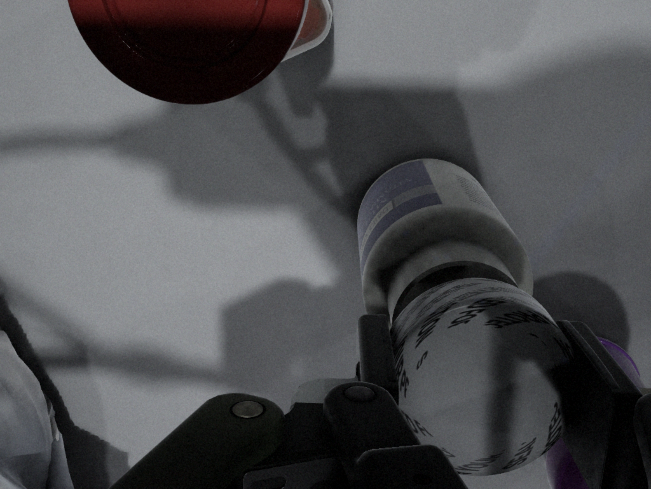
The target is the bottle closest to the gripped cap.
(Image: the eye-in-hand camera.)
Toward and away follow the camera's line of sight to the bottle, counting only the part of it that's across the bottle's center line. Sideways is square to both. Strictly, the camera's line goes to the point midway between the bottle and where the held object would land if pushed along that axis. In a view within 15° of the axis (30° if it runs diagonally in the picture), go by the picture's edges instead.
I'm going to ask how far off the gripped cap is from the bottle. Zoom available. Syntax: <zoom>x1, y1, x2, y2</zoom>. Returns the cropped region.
<zoom>400, 200, 650, 450</zoom>
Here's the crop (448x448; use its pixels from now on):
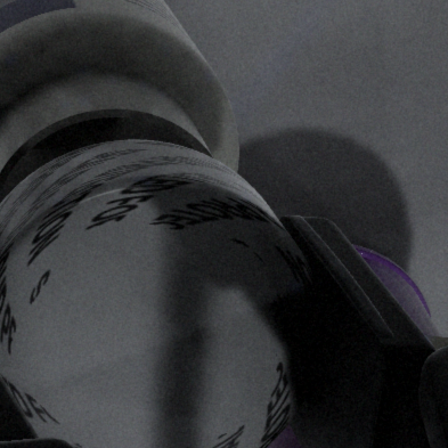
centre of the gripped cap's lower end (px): (125, 284)
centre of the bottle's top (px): (107, 222)
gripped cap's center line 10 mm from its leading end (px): (139, 319)
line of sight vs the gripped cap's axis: 26°
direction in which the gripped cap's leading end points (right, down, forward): [0.02, -0.27, 0.96]
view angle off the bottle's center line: 27°
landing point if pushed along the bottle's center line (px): (104, 224)
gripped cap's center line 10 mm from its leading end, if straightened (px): (139, 325)
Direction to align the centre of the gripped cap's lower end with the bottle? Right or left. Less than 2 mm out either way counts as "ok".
ok
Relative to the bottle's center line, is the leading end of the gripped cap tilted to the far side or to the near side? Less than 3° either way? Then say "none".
far side
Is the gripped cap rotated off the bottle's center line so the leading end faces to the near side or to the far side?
far side
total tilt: 4°
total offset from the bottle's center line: 1 mm
